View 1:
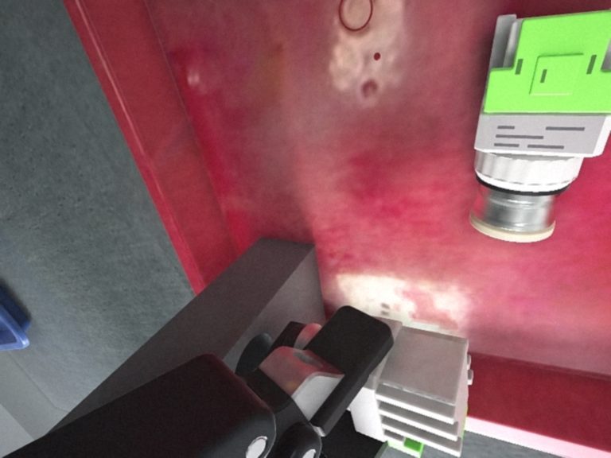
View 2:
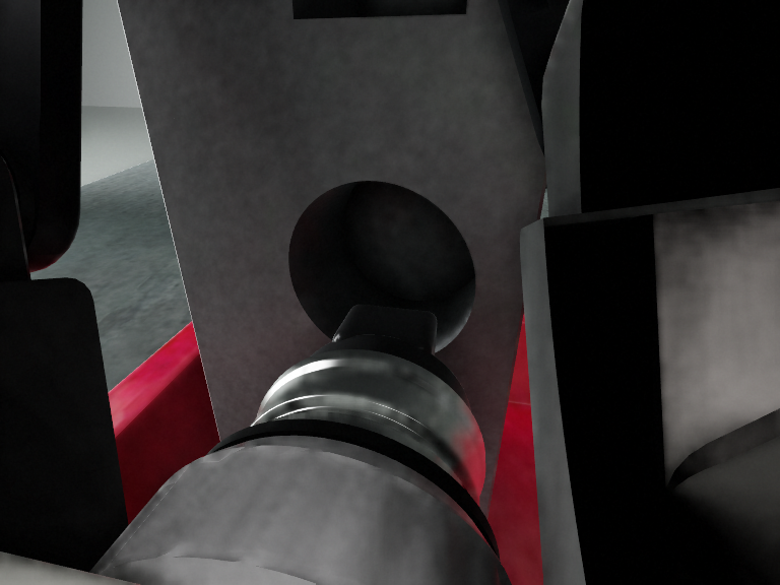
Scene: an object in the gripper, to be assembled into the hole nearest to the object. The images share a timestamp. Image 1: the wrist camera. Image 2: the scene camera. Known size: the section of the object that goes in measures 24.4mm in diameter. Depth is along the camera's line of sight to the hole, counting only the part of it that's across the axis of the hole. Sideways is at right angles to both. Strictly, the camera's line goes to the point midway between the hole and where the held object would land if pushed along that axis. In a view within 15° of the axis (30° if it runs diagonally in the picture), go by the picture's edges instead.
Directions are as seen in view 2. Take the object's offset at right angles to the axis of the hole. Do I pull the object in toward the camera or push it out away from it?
Pull it in toward the camera, 7.1 mm.
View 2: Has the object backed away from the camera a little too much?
Yes
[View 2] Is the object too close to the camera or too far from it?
Too far
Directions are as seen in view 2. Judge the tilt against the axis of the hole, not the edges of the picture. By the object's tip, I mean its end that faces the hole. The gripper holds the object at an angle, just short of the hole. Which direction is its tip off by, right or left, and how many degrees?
Left, 4 degrees
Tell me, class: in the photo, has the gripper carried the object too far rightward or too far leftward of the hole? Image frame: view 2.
It has carried it too far rightward.
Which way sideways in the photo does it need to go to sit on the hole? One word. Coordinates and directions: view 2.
left
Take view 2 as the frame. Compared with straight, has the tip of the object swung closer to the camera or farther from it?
farther
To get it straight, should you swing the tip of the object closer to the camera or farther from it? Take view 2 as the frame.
closer
